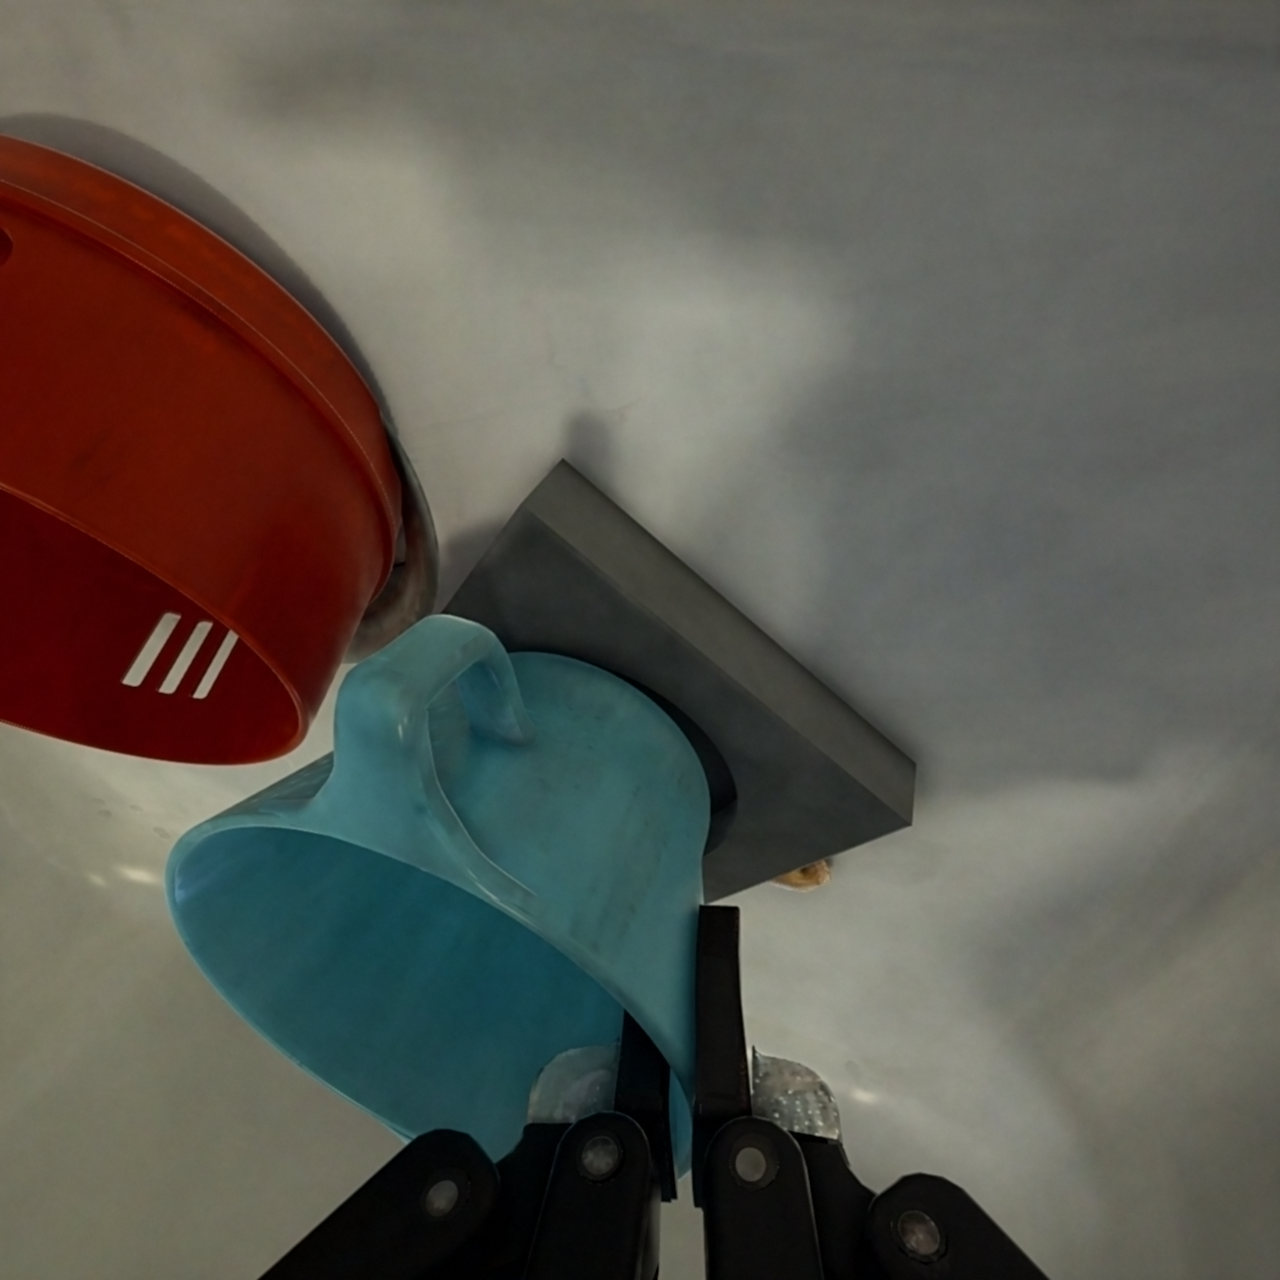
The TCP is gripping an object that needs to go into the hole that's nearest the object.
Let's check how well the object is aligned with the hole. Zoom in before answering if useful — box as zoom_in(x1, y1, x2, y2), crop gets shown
zoom_in(100, 330, 860, 1090)
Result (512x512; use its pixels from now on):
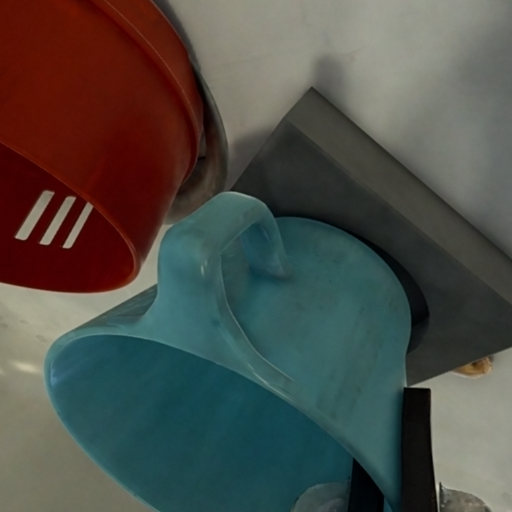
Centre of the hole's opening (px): (330, 297)
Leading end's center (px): (318, 294)
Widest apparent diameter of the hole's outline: 204 px
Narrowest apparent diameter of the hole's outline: 120 px
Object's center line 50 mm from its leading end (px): (245, 419)
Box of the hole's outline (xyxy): [239, 219, 429, 360]
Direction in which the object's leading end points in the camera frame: [0.32, -0.54, 0.78]
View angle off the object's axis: 50.0°
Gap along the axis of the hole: 4.3 mm
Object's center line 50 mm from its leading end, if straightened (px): (247, 428)

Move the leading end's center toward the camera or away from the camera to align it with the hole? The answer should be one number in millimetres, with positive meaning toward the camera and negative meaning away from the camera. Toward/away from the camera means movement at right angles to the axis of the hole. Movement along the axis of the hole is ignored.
-4.5

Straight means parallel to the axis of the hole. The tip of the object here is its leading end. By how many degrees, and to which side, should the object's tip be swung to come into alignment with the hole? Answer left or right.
2.0 degrees, left

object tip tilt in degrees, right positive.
2.0

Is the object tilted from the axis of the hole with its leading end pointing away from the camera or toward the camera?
Away
